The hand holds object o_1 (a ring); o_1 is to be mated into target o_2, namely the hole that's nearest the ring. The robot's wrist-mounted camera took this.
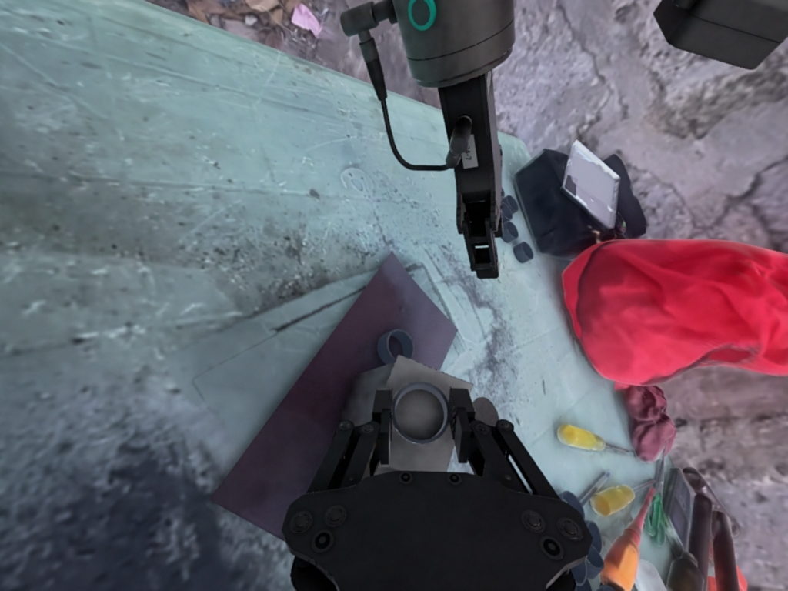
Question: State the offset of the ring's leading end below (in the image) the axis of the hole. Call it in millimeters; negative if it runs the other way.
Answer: 2.9

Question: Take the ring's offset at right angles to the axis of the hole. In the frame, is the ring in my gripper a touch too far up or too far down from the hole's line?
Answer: down

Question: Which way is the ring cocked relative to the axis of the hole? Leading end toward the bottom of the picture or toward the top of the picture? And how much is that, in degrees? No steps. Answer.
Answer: 0°
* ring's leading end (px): [419, 414]
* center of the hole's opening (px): [418, 410]
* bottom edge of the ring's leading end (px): [420, 444]
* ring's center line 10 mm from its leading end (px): [420, 412]
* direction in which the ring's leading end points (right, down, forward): [0.03, 0.42, 0.91]

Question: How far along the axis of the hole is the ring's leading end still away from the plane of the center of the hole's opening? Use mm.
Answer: Hard to tell when looking along the axis: probably 7 to 28 mm. A look from the side would help.
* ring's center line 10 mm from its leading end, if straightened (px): [420, 412]
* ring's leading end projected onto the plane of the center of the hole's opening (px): [418, 415]
